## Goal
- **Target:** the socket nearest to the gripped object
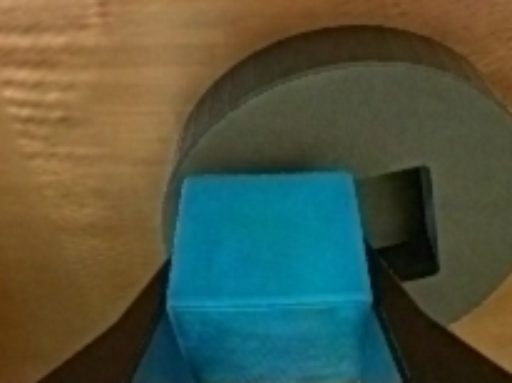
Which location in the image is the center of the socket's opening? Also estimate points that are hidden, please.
(358, 240)
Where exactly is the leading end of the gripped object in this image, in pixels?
(271, 225)
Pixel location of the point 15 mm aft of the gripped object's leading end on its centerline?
(271, 287)
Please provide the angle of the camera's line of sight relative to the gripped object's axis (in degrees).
47
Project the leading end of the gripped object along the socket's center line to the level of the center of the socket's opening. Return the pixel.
(270, 197)
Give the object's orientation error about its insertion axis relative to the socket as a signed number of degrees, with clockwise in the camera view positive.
10°
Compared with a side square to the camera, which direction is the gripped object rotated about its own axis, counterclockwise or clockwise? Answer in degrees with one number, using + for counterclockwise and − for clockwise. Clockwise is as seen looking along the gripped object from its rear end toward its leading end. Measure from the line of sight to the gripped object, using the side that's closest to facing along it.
2
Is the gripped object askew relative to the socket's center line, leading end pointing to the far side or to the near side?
near side
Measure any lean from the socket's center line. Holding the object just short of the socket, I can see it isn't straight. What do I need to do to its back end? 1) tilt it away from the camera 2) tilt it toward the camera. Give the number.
2
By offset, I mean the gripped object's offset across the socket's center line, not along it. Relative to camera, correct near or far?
Far
